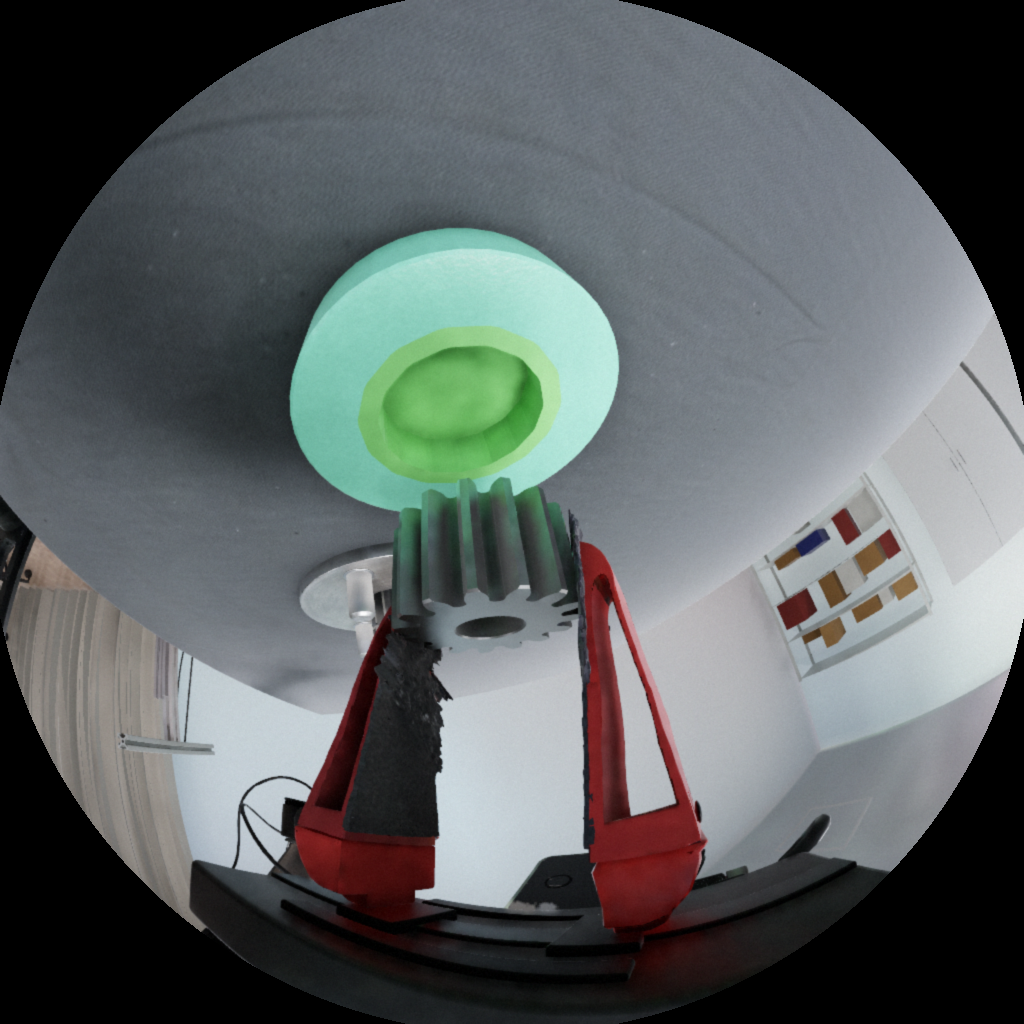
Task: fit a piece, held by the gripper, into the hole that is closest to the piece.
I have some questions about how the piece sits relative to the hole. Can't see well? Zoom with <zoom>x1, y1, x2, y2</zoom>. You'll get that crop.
<zoom>280, 170, 800, 690</zoom>
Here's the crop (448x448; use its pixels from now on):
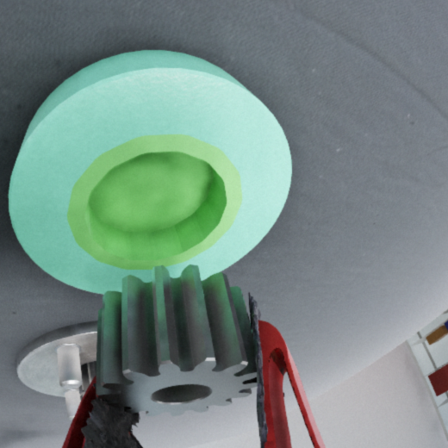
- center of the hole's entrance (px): [157, 213]
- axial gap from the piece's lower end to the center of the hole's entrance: 29.7 mm
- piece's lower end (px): [171, 312]
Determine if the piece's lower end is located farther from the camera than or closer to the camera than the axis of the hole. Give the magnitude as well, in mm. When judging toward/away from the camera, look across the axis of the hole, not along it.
farther, 11.3 mm
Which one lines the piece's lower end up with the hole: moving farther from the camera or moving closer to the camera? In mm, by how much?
closer, 11.3 mm
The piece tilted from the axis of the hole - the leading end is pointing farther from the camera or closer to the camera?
farther
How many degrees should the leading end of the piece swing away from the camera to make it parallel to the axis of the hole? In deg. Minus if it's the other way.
-5
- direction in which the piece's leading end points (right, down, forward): [-0.14, -0.80, 0.59]
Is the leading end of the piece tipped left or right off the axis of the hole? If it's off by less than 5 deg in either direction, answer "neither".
right
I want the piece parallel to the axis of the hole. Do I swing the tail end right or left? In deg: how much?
right, 7 deg
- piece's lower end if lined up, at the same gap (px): [178, 288]
